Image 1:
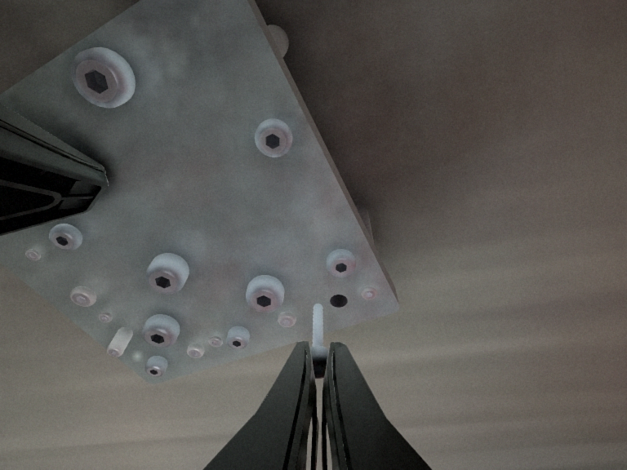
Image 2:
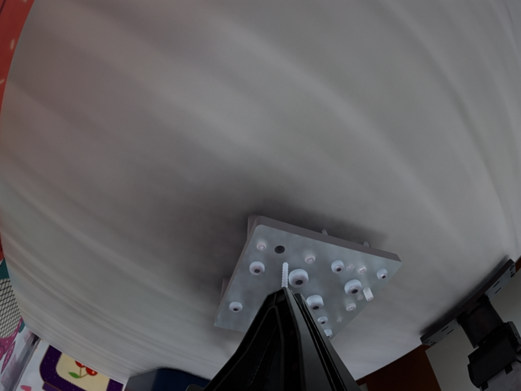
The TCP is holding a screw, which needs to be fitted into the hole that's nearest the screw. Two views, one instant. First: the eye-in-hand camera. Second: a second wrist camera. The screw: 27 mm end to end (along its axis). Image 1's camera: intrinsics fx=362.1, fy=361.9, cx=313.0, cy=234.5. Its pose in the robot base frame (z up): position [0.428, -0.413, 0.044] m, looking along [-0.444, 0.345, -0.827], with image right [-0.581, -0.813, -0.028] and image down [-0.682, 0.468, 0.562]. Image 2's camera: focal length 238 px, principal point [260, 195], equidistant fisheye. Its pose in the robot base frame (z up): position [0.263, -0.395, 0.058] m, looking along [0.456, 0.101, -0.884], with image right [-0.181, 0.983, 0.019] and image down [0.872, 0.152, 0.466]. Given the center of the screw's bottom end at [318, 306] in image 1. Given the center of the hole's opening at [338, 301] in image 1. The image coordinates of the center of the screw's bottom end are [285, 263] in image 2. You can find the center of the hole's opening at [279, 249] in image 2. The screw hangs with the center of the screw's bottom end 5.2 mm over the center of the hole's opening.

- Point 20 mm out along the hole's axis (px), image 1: [340, 348]
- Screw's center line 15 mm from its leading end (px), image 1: [317, 337]
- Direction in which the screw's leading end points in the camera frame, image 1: [0.01, -0.43, 0.90]
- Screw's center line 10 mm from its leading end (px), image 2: [285, 277]
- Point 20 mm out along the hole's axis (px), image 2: [282, 274]
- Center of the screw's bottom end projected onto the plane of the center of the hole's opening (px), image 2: [284, 257]
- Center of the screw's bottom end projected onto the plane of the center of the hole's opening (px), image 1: [318, 295]

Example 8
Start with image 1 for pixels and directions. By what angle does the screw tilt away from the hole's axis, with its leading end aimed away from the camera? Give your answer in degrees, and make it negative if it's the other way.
+9

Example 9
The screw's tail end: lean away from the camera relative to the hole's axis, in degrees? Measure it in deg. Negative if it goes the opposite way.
-9

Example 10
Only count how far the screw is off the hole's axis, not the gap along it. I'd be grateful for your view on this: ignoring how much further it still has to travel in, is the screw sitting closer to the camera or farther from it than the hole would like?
closer

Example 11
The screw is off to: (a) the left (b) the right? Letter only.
a

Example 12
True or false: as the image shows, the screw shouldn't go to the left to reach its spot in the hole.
True

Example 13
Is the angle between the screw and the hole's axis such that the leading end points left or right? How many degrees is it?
Left, 1°

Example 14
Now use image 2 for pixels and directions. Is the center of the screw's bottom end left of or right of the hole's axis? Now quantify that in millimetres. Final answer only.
Right, 2 mm
